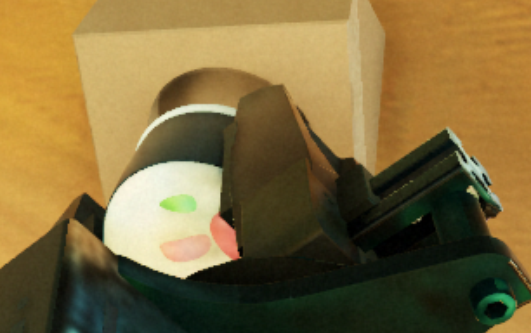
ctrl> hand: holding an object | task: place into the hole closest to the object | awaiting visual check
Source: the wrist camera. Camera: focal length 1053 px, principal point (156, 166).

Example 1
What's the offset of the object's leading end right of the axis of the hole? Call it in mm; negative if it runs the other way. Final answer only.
-0.1
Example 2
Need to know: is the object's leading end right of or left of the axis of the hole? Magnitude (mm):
left, 0.1 mm
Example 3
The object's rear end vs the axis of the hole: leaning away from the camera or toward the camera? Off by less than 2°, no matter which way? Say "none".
toward
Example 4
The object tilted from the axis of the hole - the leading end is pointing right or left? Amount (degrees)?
left, 1°
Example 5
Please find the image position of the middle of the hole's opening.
(229, 144)
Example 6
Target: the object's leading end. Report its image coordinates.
(217, 180)
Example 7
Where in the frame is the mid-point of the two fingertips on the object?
(202, 190)
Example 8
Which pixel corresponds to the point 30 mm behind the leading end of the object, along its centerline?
(196, 257)
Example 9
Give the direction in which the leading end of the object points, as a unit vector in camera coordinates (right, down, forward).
[0.17, -0.42, 0.89]
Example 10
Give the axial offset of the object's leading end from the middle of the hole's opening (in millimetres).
14.2 mm
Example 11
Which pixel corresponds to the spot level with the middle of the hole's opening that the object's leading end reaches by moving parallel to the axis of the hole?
(229, 145)
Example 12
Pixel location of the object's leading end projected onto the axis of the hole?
(218, 179)
